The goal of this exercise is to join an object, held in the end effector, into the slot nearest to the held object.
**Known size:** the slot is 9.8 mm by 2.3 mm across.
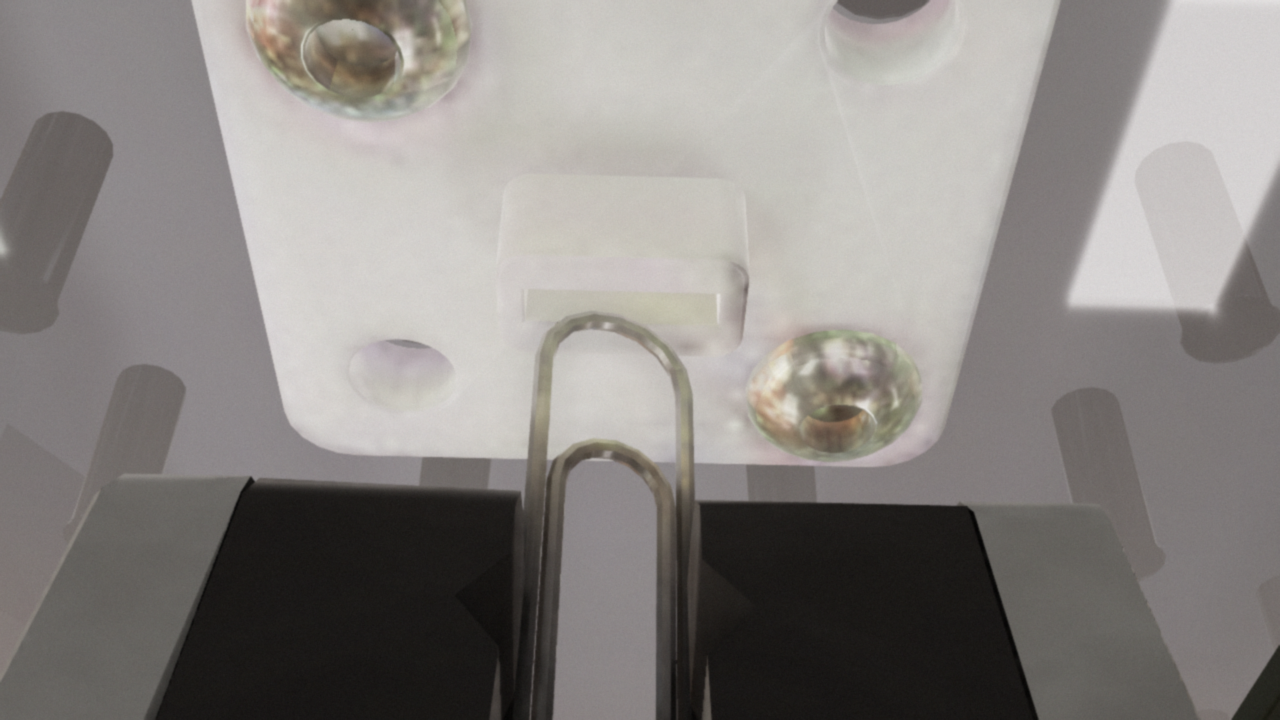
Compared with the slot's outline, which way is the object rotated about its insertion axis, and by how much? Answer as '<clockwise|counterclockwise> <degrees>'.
clockwise 20.8
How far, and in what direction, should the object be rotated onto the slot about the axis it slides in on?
20.8 degrees counterclockwise
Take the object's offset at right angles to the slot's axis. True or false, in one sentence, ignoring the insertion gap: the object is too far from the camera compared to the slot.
False, it is not too far from the camera.
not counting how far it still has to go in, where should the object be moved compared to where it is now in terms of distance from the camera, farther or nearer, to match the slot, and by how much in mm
farther, 2.5 mm
